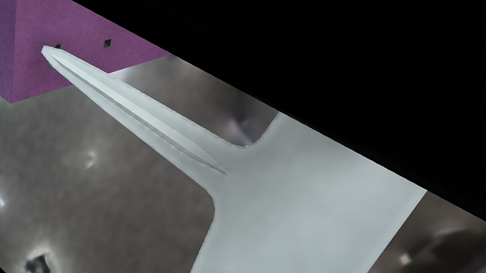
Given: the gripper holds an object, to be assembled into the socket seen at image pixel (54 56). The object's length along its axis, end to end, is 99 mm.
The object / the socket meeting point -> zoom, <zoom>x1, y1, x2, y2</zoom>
<zoom>0, 0, 160, 160</zoom>
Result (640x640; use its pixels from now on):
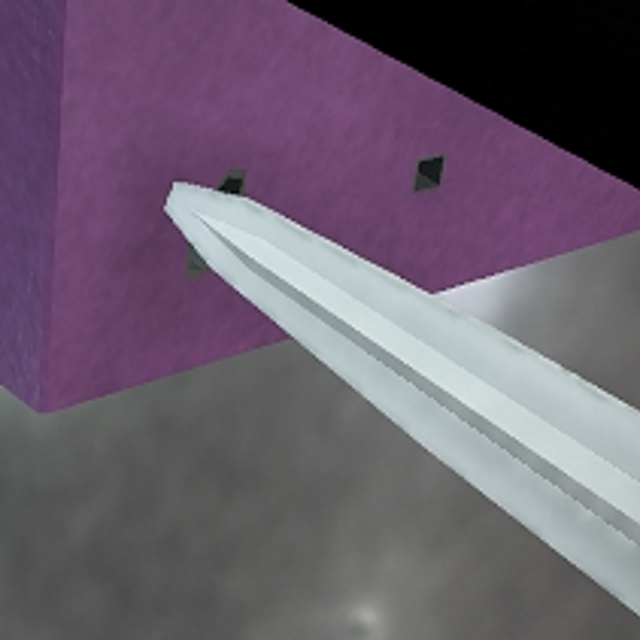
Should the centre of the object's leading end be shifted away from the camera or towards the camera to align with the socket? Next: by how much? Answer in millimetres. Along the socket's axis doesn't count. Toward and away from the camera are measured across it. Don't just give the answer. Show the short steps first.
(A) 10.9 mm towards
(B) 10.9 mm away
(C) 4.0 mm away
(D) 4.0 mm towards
Leading end at (174, 195), socket at (215, 224)
Gap along the axis ≈ 5.4 mm
Pushed straight in, it lands at (120, 158)
Its miss has a component of 115.2 px towards the camera
Scale that way ≈ 10.57 px/mm
Offset = 115.2 / 10.57 = 10.9 mm
=> B
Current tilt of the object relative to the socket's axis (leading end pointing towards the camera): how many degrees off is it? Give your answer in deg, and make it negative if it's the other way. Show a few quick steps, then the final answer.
If it were straight, the object would be seen about 48° from end-on
It's seen about 52° from end-on
Its rear end leans 52 - 48 = 4° away from the camera, so its leading end points towards the camera
=> 4
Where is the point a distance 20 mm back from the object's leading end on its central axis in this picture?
(399, 348)
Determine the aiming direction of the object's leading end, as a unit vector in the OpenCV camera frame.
[-0.82, -0.53, 0.21]
